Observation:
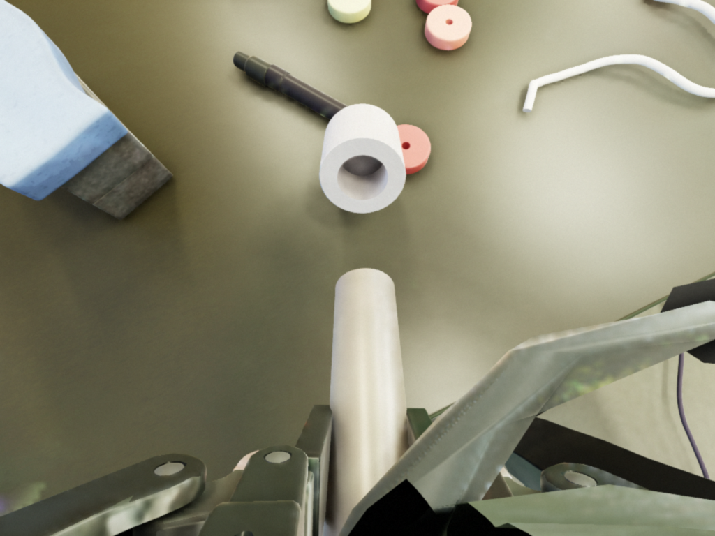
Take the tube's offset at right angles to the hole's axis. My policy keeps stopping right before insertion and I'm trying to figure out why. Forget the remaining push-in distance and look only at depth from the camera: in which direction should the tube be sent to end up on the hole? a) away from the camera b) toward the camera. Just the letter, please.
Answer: b
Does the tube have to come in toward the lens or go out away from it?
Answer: in
